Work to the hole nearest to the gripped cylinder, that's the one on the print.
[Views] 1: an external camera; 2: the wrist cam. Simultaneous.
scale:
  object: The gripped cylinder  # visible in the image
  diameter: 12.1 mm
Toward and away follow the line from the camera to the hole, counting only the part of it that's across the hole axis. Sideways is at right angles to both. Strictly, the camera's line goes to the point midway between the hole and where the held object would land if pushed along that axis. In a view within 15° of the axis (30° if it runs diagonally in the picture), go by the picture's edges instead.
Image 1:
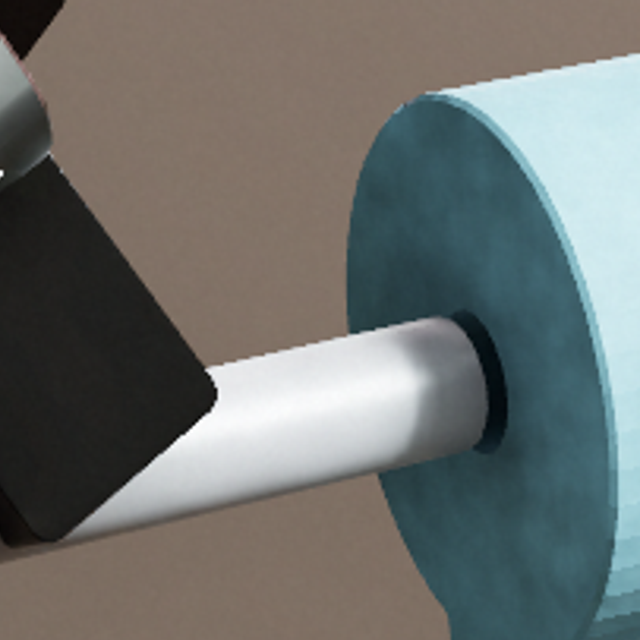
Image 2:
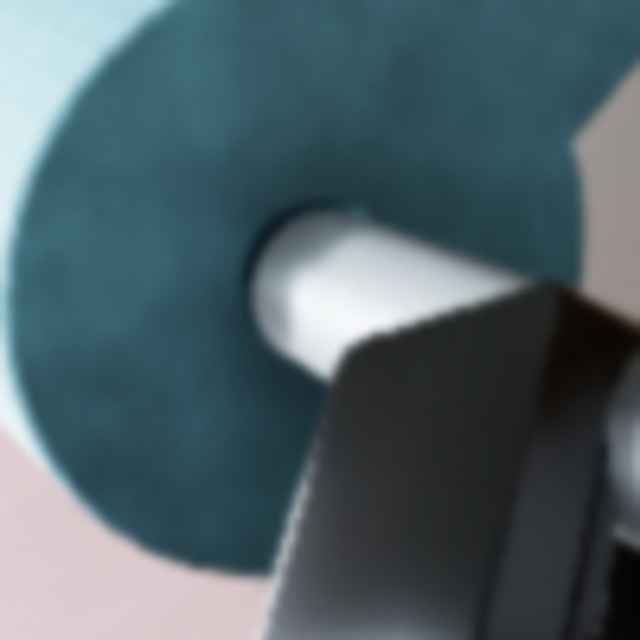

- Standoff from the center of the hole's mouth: 2.1 mm
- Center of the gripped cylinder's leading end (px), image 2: (323, 286)
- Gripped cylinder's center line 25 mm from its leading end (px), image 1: (204, 441)
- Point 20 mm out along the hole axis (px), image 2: (445, 346)
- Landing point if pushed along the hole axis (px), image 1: (474, 378)
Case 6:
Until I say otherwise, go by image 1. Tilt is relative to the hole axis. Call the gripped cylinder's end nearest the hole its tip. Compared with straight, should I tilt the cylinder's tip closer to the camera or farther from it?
Closer to the camera.
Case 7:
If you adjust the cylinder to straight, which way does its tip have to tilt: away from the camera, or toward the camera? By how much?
Toward the camera, 4 degrees
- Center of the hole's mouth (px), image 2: (316, 278)
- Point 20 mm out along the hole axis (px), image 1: (268, 425)
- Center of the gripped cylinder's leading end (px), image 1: (453, 383)
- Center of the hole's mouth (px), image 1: (473, 382)
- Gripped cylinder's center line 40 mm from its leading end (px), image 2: (596, 410)
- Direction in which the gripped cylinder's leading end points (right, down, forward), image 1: [0.82, -0.18, 0.54]
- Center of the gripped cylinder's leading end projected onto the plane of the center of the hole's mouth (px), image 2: (311, 279)
